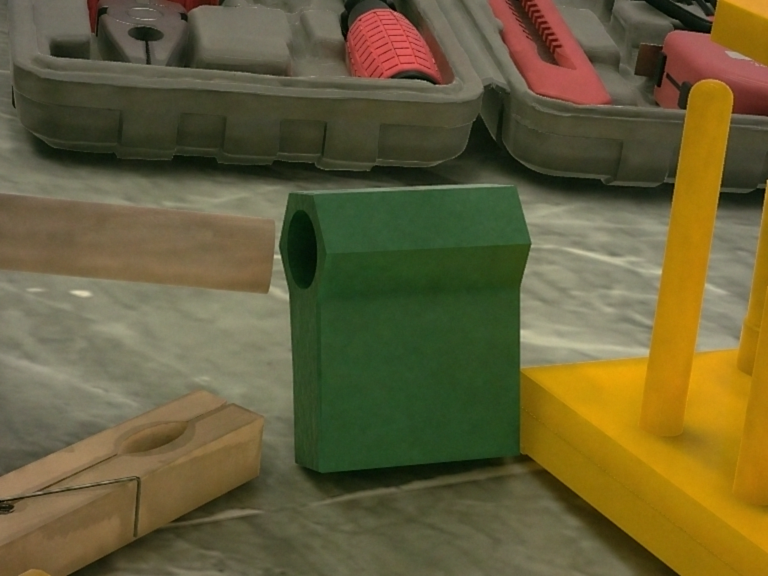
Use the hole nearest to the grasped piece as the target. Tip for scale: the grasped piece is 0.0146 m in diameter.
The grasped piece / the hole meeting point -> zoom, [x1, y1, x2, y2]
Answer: [0, 0, 450, 450]
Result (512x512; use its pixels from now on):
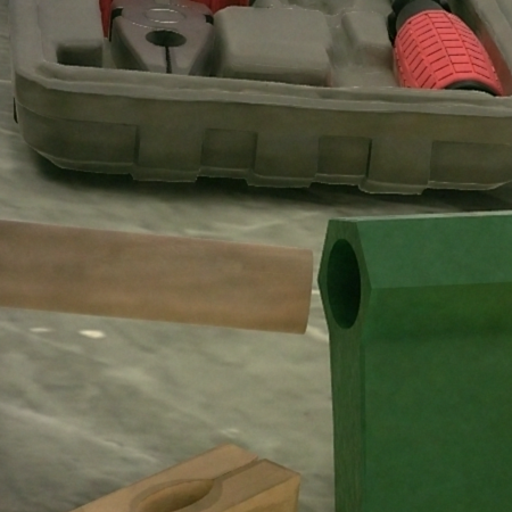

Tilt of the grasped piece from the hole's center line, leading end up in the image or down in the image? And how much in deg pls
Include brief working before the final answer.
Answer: Leading end at (308,291)
30 mm back along its center line: (131,275)
If it were straight, that would be at (139,300)
The difference has a component of 25.4 px up in the image
At about 5.99 px/mm, that's 25.4 / 5.99 = 4.2 mm
Its back end leans asin(4.2 / 30) = 8° that way, so its leading end points down in the image
Answer: down, 8°

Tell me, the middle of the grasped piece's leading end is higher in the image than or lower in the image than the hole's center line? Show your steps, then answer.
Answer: Leading end at (308,291), hole at (343,284)
Gap along the axis ≈ 5.4 mm
Pushed straight in, it lands at (338,290)
Its miss has a component of 6.1 px down in the image
Scale that way ≈ 5.88 px/mm
Offset = 6.1 / 5.88 = 1.0 mm
Answer: lower

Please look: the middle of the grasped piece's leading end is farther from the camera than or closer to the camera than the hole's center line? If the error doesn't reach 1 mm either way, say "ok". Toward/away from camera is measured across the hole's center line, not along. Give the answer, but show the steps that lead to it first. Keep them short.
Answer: Leading end at (308,291), hole at (343,284)
Gap along the axis ≈ 5.4 mm
Pushed straight in, it lands at (338,290)
Its miss has a component of 6.0 px farther from the camera
Scale that way ≈ 2.18 px/mm
Offset = 6.0 / 2.18 = 2.8 mm
Answer: farther

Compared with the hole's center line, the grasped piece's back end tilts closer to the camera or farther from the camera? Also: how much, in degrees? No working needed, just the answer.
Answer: farther, 17°

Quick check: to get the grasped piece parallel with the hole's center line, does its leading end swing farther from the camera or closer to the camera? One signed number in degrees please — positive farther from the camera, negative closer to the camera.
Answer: 17
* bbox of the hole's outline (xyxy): [326, 238, 360, 329]
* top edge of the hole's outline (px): (341,238)
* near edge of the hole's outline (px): (360,283)
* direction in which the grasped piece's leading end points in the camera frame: [0.99, 0.09, 0.12]
